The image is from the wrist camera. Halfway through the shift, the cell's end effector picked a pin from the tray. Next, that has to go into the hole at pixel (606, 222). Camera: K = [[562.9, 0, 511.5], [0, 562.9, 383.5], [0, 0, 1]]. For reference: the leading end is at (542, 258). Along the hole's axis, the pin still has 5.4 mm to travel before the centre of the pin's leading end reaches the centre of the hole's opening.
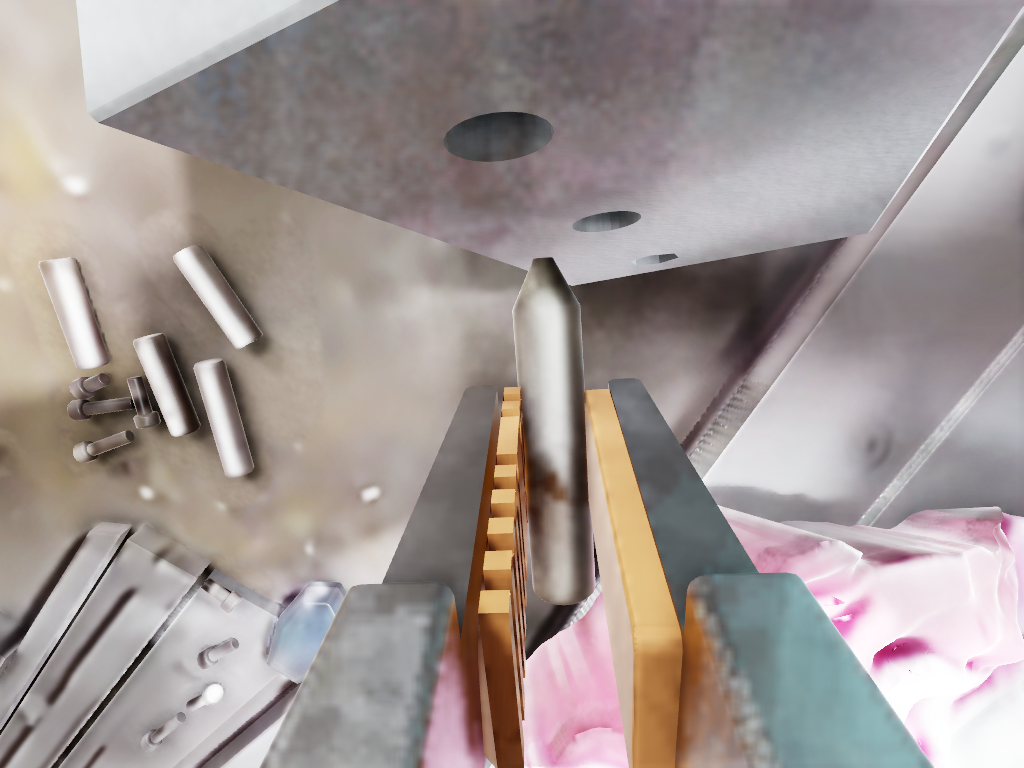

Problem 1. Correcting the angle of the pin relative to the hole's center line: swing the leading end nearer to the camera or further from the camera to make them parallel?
further
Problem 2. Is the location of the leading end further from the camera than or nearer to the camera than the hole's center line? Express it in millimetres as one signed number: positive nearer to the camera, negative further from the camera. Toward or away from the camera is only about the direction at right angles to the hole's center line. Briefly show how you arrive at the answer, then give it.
Leading end at (542, 258), hole at (606, 222)
Gap along the axis ≈ 5.4 mm
Pushed straight in, it lands at (538, 214)
Its miss has a component of 17.0 px nearer to the camera
Scale that way ≈ 2.21 px/mm
Offset = 17.0 / 2.21 = 7.7 mm
Answer: +7.7
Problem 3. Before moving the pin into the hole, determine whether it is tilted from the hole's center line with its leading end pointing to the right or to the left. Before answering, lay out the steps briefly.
Leading end at (542, 258)
30 mm back along its center line: (558, 492)
If it were straight, that would be at (567, 503)
The difference has a component of 11.0 px to the left
At about 7.93 px/mm, that's 11.0 / 7.93 = 1.4 mm
Its tail end leans asin(1.4 / 30) = 3° that way, so its leading end points to the right
Answer: right
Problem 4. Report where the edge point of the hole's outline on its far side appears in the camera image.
(605, 231)
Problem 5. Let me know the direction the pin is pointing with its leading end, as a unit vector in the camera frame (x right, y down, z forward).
[-0.07, -0.98, -0.16]
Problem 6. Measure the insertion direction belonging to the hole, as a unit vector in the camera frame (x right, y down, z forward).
[-0.10, -0.99, 0.00]
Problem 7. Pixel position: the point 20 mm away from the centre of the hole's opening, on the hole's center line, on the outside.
(621, 371)
